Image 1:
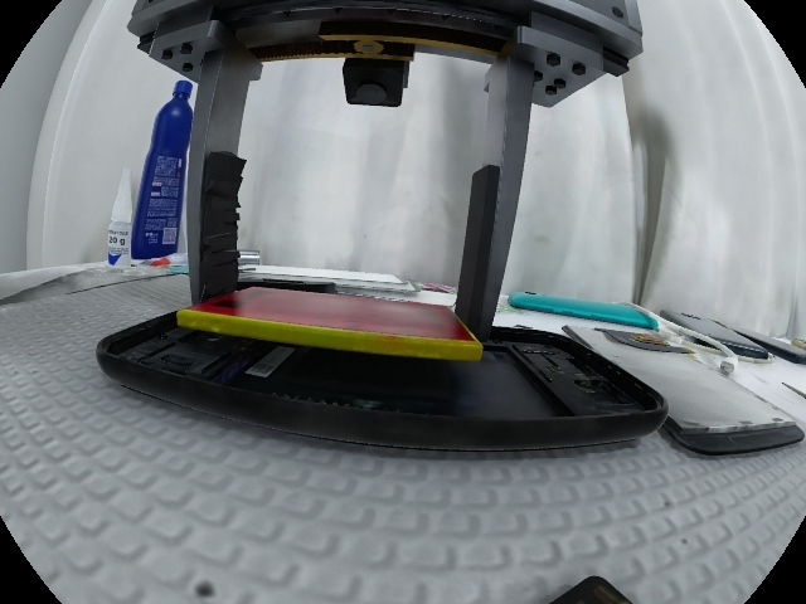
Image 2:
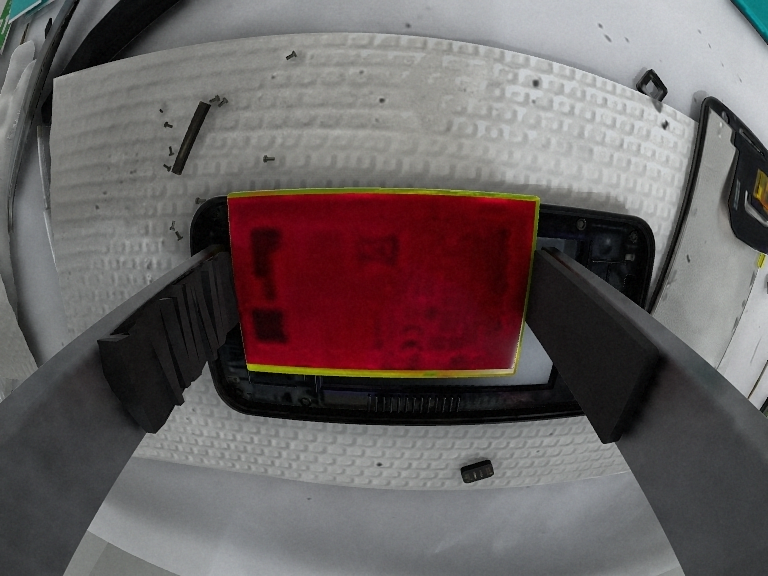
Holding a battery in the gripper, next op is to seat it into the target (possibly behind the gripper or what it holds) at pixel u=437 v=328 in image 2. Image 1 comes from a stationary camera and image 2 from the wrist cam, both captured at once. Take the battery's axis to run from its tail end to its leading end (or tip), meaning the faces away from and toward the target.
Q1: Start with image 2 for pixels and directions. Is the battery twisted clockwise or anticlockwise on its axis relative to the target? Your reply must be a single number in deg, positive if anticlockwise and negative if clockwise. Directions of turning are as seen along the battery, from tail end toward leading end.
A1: 1

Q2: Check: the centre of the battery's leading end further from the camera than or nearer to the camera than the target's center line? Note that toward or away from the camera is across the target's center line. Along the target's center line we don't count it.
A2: nearer

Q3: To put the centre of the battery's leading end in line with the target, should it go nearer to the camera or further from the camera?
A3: further
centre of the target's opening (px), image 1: (381, 344)
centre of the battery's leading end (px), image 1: (333, 322)
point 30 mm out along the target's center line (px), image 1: (392, 227)
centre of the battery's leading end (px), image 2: (381, 286)
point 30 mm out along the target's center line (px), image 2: (456, 392)
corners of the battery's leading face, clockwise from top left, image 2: (233, 192), (534, 195), (511, 368), (251, 364)
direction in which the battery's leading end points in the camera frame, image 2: [0.01, -0.31, 0.95]
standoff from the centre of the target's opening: 1.5 mm
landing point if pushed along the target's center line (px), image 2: (381, 284)
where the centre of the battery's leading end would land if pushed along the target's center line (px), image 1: (333, 327)
